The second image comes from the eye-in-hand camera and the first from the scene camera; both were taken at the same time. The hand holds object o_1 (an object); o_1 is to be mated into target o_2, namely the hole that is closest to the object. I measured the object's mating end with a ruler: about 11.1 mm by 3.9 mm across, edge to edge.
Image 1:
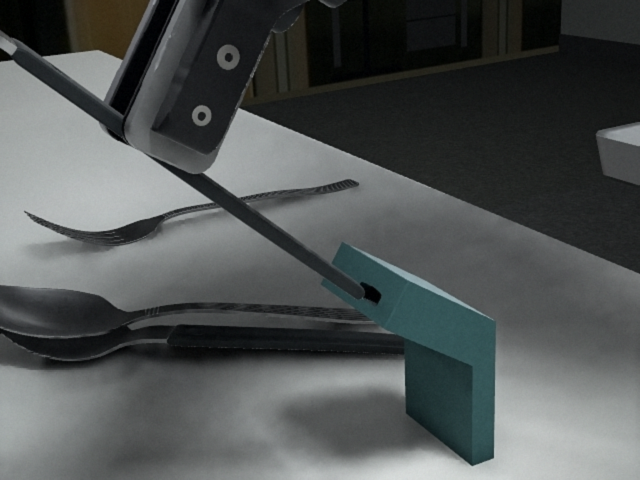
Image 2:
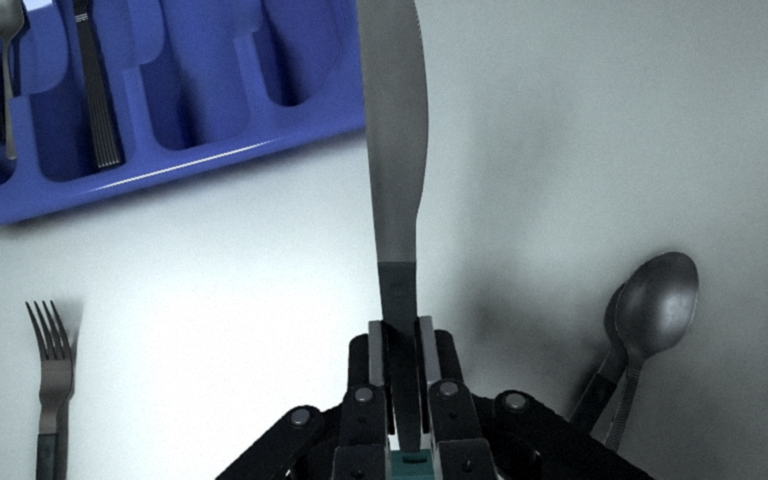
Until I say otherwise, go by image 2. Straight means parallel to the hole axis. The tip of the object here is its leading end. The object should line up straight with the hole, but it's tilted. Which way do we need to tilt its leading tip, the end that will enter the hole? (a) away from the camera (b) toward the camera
b

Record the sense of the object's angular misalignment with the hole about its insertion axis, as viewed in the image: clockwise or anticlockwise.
clockwise

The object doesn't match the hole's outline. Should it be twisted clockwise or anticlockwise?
anticlockwise

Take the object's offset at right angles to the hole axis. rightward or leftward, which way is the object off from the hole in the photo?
leftward

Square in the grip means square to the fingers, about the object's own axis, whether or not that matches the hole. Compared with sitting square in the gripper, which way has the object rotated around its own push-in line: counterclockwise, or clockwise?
It has rotated clockwise, by 7 degrees.

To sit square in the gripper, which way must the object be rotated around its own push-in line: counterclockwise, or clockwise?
It must be rotated counterclockwise, by 7 degrees.
